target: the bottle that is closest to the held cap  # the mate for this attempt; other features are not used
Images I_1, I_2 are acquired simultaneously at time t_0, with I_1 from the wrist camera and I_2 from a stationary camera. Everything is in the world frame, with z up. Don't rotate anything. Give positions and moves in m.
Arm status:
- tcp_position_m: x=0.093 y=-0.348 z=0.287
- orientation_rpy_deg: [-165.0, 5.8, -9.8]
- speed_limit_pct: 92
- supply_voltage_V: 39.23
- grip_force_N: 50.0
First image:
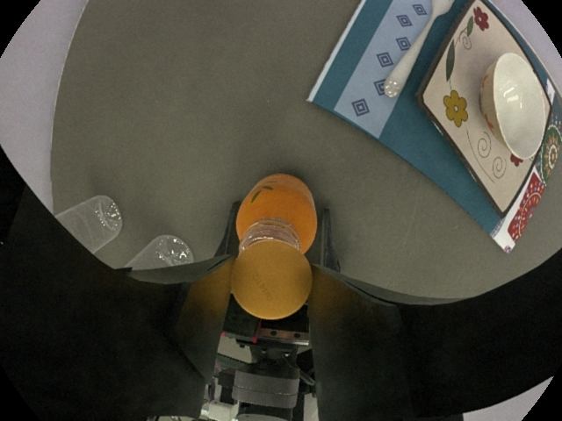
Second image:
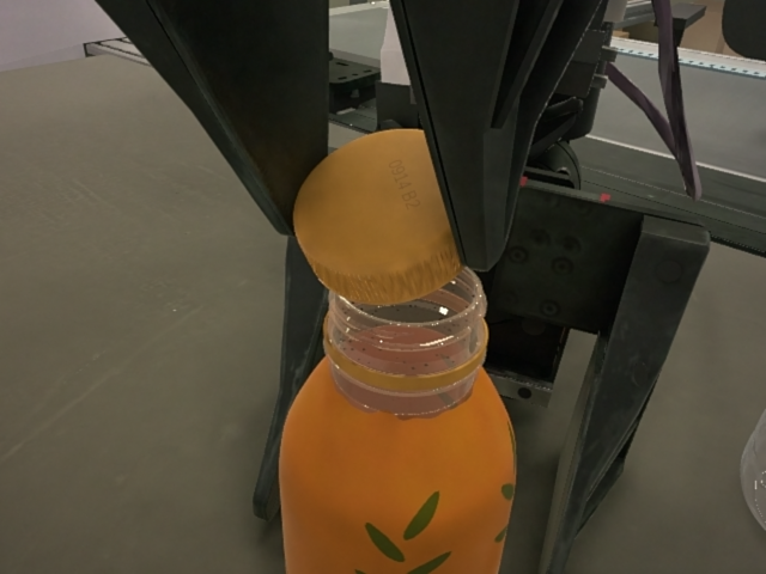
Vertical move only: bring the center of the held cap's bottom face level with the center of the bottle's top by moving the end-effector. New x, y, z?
x=0.093 y=-0.348 z=0.274

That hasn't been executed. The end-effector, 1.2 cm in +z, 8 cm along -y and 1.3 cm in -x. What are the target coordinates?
x=0.080 y=-0.428 z=0.299
